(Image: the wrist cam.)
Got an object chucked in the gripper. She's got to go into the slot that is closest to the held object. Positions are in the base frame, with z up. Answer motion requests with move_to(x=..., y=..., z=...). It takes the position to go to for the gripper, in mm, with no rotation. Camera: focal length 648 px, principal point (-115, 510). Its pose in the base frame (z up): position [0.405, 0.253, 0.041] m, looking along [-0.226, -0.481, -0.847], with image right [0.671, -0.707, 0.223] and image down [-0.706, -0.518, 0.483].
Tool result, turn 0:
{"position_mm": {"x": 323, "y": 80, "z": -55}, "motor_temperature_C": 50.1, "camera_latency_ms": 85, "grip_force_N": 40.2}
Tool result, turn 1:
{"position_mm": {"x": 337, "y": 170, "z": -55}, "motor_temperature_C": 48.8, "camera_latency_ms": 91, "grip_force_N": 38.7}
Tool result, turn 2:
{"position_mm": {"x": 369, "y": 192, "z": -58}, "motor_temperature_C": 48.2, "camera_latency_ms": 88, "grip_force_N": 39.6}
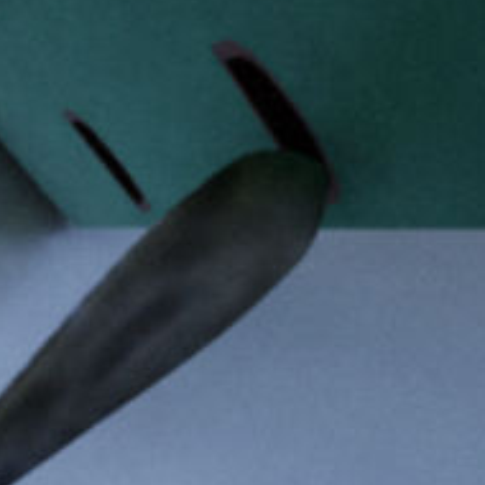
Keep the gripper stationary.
move_to(x=369, y=192, z=-58)
